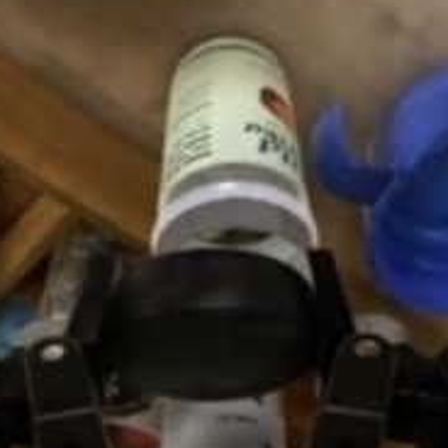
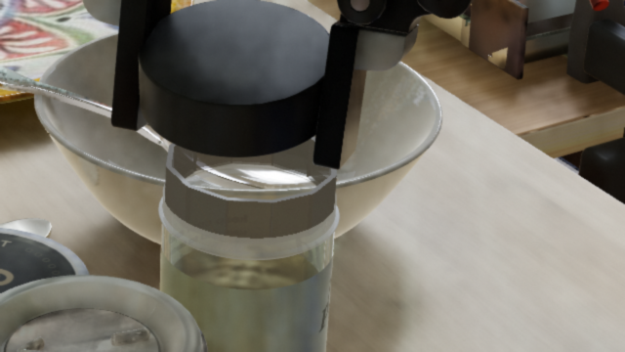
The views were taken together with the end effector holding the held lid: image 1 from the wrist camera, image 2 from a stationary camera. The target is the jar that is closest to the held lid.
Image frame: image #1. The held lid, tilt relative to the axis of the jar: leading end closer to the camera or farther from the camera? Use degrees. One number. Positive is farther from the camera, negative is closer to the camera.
-9
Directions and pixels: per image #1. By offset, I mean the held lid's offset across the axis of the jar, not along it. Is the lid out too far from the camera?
No
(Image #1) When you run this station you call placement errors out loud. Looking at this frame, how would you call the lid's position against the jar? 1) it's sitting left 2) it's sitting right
1
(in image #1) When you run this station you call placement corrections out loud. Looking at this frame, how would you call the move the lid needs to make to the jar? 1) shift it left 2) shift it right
2
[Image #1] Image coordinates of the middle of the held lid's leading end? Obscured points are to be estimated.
x=211, y=307
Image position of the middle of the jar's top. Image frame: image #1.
x=235, y=285
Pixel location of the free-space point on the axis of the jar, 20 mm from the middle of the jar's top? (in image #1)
x=237, y=343
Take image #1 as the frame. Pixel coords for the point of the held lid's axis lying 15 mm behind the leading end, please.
x=211, y=360
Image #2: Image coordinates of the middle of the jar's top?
x=252, y=160
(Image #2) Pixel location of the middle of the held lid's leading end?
x=237, y=99
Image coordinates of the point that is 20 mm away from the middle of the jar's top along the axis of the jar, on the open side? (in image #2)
x=255, y=90
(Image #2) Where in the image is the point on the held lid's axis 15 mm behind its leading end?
x=238, y=50
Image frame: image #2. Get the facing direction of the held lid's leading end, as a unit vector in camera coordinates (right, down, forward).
[-0.03, 0.80, 0.60]
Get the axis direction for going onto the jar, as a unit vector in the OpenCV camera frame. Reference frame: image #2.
[-0.07, 0.88, 0.47]
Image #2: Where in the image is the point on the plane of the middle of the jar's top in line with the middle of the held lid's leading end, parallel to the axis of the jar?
x=235, y=145
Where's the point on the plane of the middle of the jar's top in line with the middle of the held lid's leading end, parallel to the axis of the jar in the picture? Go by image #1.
x=211, y=269
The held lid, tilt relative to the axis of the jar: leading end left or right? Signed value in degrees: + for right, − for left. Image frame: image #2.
+2
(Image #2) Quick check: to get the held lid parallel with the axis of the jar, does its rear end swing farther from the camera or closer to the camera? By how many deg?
farther, 9°
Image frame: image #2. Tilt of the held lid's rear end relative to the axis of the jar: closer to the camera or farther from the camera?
closer
